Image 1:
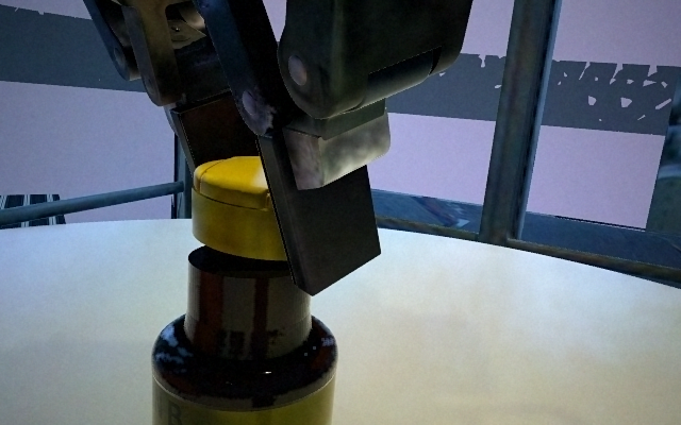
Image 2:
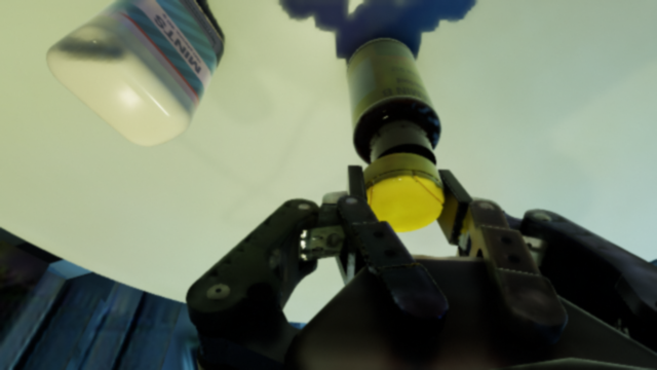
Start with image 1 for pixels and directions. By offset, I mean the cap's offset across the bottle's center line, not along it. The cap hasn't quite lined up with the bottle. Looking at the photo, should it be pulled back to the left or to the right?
It should be pulled back to the left.
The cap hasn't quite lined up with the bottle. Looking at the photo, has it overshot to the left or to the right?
It has overshot to the right.
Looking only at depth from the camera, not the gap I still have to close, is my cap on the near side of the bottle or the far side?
It's on the near side.
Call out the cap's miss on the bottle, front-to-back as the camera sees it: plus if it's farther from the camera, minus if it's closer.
-1.1 mm
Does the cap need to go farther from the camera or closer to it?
Farther from the camera, by 1.1 mm.
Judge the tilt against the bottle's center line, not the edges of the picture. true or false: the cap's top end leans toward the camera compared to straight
true
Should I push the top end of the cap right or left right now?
Left
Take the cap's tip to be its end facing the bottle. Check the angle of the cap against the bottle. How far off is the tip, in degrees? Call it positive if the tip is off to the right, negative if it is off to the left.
-2°
